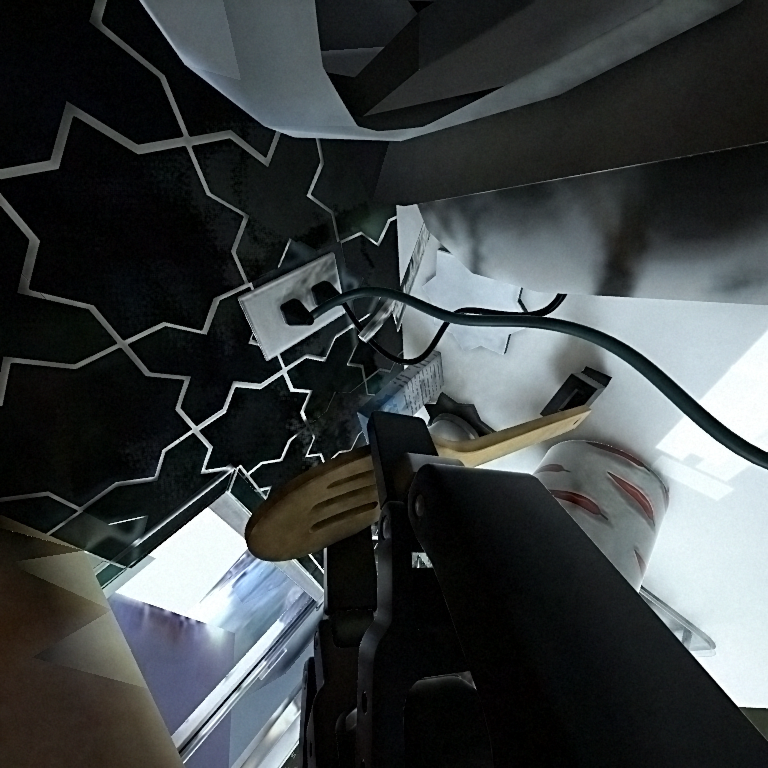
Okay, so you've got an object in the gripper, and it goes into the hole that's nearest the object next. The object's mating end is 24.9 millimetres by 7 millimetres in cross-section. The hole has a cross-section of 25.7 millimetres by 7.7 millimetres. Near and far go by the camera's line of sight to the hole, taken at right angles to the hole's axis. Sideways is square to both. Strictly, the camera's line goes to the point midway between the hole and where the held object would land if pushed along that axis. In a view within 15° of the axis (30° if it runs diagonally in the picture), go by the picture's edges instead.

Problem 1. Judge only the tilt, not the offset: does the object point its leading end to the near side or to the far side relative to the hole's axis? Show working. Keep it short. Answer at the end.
If it were straight, the object would be seen about 16° from end-on
It's seen about 19° from end-on
Its rear end leans 19 - 16 = 3° to the far side, so its leading end points to the near side
Answer: Near side

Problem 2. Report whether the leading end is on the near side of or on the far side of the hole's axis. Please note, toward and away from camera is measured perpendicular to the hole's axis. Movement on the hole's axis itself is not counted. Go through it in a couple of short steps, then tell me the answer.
Leading end at (581, 416), hole at (570, 401)
Gap along the axis ≈ 4.2 mm
Pushed straight in, it lands at (582, 415)
Its miss has a component of 4.3 px to the near side
Scale that way ≈ 1.14 px/mm
Offset = 4.3 / 1.14 = 3.8 mm
Answer: Near side
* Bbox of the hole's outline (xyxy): [558, 388, 583, 414]
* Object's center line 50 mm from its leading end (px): (560, 424)
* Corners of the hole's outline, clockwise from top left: (575, 388), (583, 393), (566, 414), (558, 409)
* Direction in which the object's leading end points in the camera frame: [0.76, -0.06, 0.65]
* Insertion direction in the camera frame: [0.72, -0.04, 0.69]
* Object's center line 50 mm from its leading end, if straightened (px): (563, 423)
